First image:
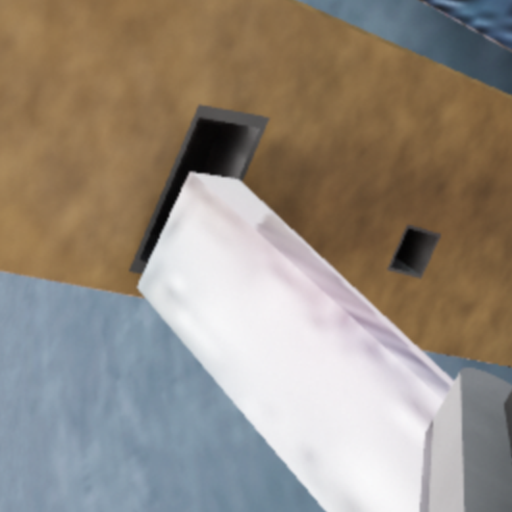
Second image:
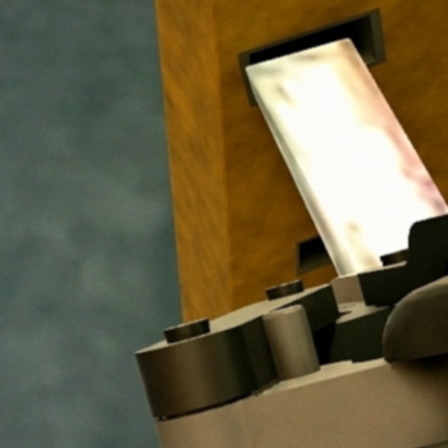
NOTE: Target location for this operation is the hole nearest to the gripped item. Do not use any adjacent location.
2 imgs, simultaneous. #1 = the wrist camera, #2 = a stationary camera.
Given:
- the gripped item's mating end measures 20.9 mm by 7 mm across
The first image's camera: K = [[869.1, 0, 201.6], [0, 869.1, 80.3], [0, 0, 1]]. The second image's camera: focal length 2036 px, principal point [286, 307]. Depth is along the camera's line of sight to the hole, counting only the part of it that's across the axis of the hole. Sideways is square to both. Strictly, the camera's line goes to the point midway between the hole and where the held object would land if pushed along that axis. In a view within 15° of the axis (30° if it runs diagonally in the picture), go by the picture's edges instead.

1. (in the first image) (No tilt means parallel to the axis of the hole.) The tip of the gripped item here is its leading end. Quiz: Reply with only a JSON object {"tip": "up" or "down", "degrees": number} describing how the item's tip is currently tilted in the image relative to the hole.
{"tip": "up", "degrees": 2}
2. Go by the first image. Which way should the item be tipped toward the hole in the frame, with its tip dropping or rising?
dropping
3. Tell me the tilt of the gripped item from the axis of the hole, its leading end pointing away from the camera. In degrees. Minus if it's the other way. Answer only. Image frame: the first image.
-9
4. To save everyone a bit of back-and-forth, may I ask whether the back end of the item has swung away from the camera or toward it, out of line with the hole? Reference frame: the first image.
Away
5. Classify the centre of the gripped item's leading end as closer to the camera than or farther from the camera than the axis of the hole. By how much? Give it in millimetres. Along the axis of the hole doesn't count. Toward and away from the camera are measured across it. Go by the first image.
0.9 mm closer
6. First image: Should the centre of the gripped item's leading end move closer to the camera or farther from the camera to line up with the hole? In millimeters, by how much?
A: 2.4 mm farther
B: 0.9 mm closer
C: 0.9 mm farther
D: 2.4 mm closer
C
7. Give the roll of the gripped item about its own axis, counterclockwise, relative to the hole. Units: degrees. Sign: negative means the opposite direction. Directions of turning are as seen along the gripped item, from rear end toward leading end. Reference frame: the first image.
+1
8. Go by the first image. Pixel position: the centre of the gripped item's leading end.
[182, 230]
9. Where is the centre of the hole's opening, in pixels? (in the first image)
[200, 193]
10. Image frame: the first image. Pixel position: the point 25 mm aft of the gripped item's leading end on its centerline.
[277, 332]
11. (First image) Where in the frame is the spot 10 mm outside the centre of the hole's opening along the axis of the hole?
[230, 220]
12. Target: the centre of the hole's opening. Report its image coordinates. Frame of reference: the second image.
[313, 57]
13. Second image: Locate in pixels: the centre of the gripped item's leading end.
[298, 65]
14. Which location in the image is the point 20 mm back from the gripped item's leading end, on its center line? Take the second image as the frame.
[341, 145]
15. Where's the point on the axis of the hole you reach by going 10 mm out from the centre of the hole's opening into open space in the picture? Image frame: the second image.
[339, 89]
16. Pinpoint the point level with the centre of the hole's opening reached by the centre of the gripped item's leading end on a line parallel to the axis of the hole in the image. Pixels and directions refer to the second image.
[288, 52]
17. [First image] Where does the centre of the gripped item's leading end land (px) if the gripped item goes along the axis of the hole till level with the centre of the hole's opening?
[170, 219]
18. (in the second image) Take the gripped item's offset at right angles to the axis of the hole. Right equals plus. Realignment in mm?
3.0 mm
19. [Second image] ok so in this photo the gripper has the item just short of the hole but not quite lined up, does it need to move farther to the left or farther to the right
farther to the right
